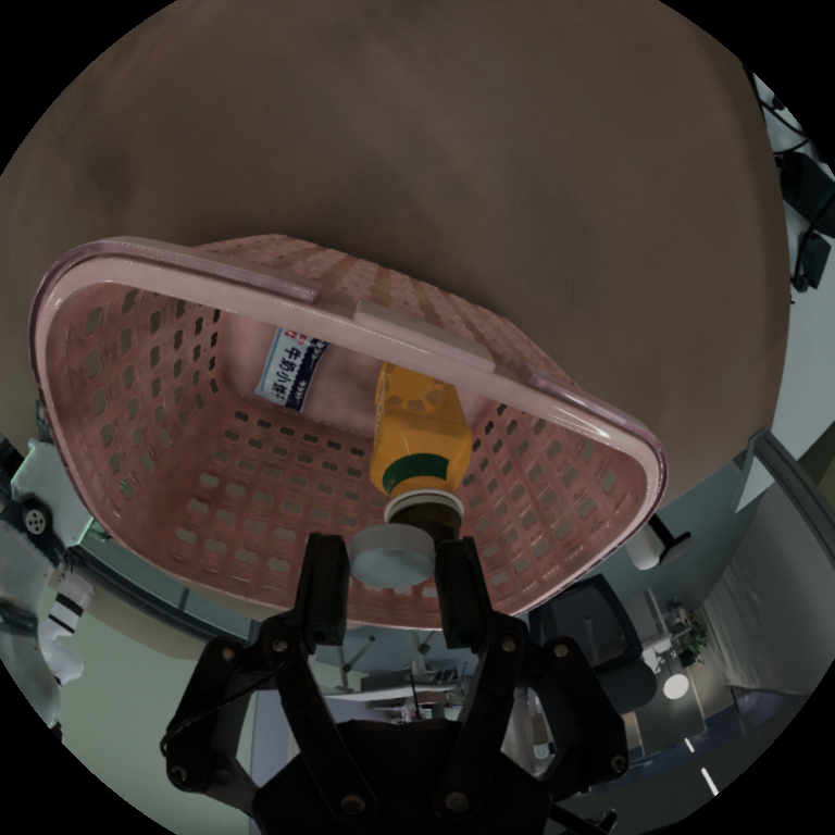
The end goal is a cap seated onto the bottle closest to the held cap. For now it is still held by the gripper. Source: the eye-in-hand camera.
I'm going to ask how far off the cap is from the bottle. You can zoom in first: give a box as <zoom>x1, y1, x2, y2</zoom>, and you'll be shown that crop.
<zoom>290, 420, 500, 630</zoom>
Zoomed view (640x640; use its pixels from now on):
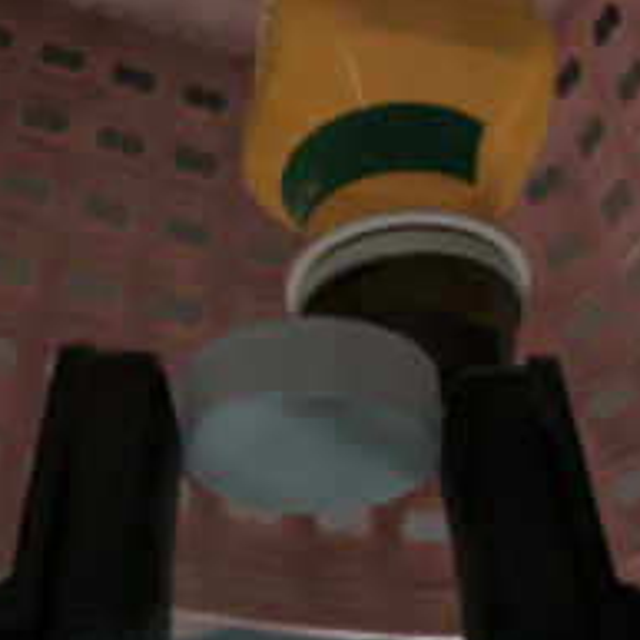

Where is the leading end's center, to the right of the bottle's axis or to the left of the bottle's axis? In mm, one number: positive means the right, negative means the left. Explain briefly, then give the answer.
Leading end at (310, 389), bottle at (415, 365)
Gap along the axis ≈ 8.6 mm
Pushed straight on, it lands at (309, 343)
Its miss has a component of 104.7 px to the left
Scale that way ≈ 6.29 px/mm
Offset = 104.7 / 6.29 = 16.6 mm
Answer: -16.6

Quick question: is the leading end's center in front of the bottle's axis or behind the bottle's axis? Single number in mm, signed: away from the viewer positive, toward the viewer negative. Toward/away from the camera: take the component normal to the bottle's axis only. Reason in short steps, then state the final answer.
Leading end at (310, 389), bottle at (415, 365)
Gap along the axis ≈ 8.6 mm
Pushed straight on, it lands at (309, 343)
Its miss has a component of 27.3 px toward the viewer
Scale that way ≈ 3.35 px/mm
Offset = 27.3 / 3.35 = 8.1 mm
Answer: -8.1

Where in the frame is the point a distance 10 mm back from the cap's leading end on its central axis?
(311, 446)

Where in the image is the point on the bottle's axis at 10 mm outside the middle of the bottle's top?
(420, 418)

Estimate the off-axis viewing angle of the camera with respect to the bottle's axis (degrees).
58°

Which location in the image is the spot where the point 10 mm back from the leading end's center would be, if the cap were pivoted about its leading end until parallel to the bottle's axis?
(310, 446)
